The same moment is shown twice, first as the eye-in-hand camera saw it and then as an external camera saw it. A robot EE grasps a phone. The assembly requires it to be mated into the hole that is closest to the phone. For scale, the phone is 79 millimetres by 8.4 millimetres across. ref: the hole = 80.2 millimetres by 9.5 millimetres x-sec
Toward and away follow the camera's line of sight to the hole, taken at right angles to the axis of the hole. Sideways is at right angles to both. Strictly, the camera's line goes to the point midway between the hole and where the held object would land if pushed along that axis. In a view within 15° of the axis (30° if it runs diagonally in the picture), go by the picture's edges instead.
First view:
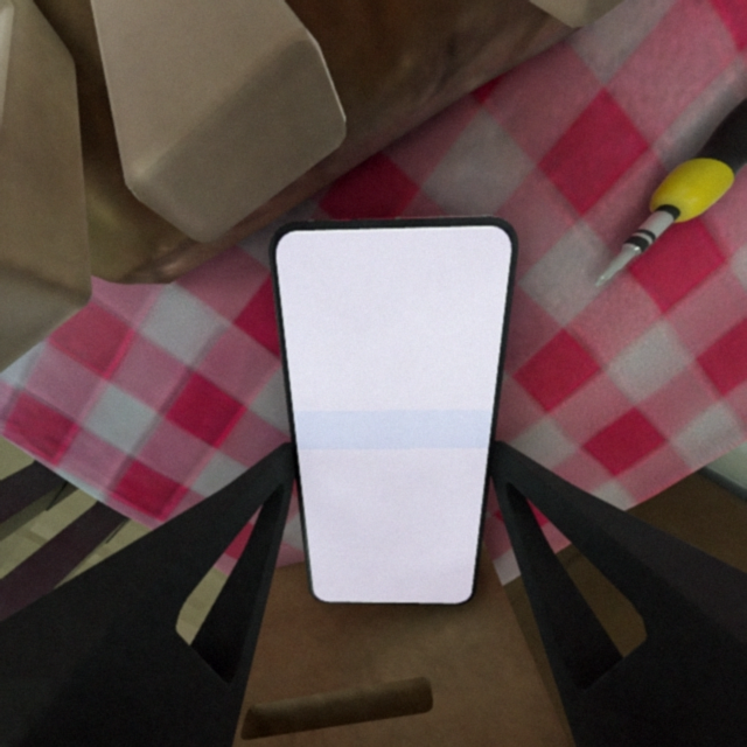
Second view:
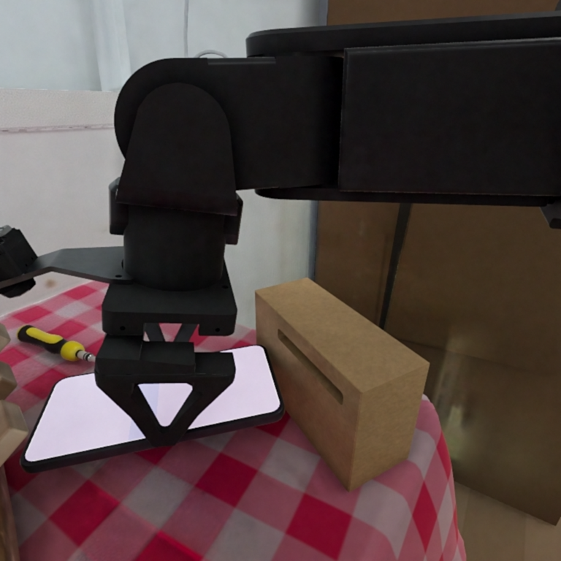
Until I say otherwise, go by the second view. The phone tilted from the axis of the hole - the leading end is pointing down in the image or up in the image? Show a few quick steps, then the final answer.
Leading end at (275, 376)
50 mm back along its center line: (208, 389)
If it were straight, that would be at (212, 399)
The difference has a component of 11.2 px up in the image
At about 1.43 px/mm, that's 11.2 / 1.43 = 7.8 mm
Its back end leans asin(7.8 / 50) = 9° that way, so its leading end points down in the image
Final answer: down
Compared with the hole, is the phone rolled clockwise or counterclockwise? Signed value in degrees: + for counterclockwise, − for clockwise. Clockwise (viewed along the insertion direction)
-1
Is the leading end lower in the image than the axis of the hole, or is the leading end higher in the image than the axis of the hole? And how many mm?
lower, 2.1 mm
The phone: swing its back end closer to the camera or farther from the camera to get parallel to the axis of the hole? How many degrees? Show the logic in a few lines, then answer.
If it were straight, the phone would be seen about 69° from end-on
It's seen about 83° from end-on
Its back end leans 83 - 69 = 14° farther from the camera, so its leading end points closer to the camera
Final answer: closer, 14°
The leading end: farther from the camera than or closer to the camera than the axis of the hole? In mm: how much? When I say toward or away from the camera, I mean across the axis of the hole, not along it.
farther, 41.1 mm
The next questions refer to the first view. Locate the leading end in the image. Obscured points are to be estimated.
(391, 597)
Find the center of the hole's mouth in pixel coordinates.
(334, 708)
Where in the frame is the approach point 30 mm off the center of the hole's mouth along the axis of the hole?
(306, 666)
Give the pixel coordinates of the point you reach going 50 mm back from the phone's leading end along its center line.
(391, 514)
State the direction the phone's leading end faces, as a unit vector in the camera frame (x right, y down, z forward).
[0.02, 0.96, 0.28]
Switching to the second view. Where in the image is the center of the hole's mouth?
(306, 362)
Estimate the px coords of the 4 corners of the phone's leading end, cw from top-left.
(266, 345), (286, 407), (286, 415), (266, 352)
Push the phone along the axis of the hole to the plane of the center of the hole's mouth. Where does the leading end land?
(285, 373)
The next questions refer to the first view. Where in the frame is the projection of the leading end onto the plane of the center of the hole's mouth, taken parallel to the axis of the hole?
(396, 608)
